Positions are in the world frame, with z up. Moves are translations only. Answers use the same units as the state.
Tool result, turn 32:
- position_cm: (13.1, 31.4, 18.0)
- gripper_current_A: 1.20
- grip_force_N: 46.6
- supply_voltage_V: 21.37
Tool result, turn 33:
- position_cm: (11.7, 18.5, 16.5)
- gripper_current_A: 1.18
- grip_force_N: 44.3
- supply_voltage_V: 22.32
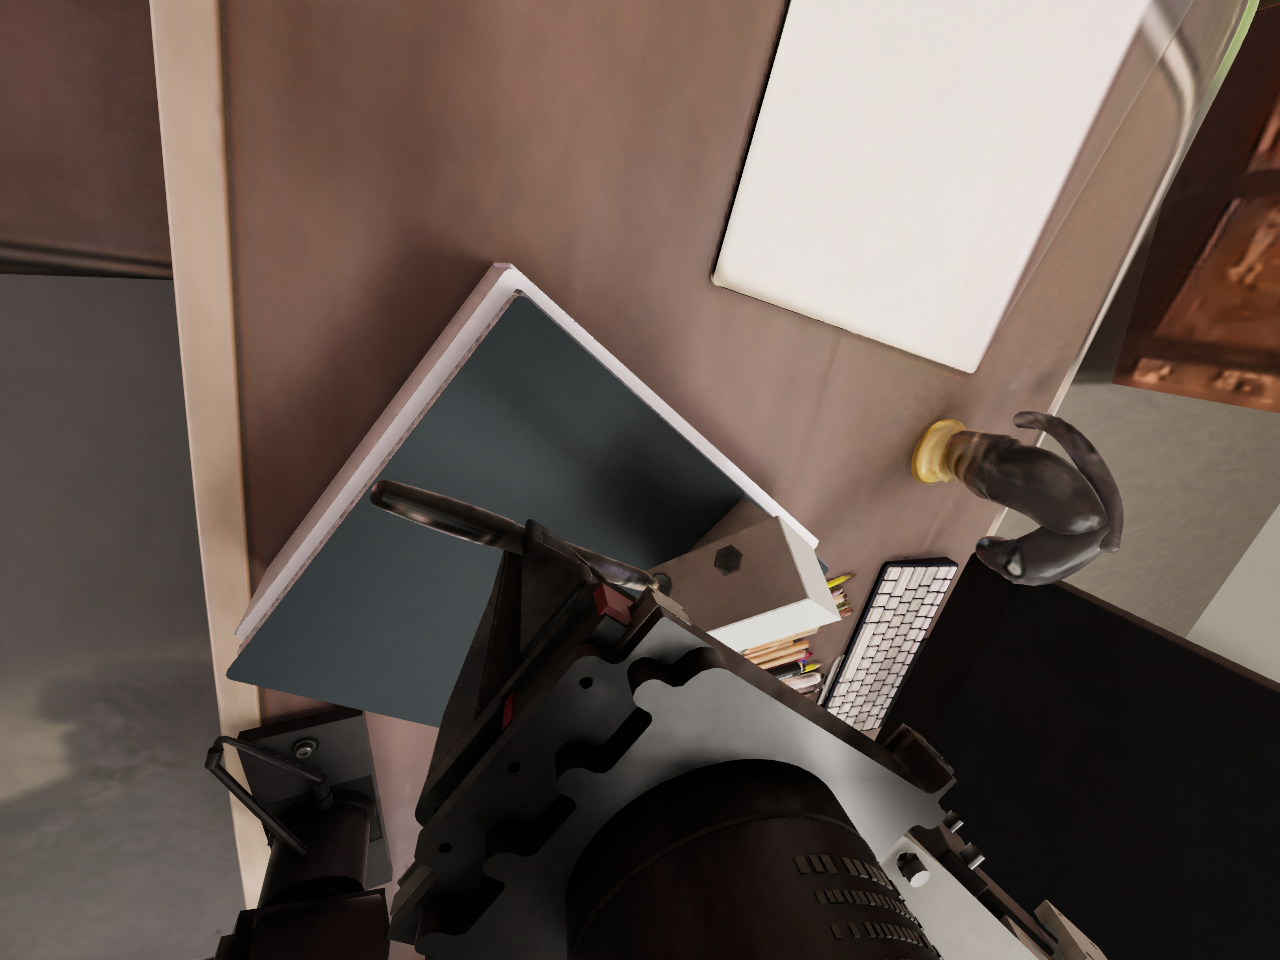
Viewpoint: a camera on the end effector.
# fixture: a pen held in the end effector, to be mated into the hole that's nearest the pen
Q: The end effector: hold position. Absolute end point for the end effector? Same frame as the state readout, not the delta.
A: (11.7, 18.5, 16.5)
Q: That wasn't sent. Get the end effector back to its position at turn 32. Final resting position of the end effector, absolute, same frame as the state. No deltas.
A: (13.1, 31.4, 18.0)
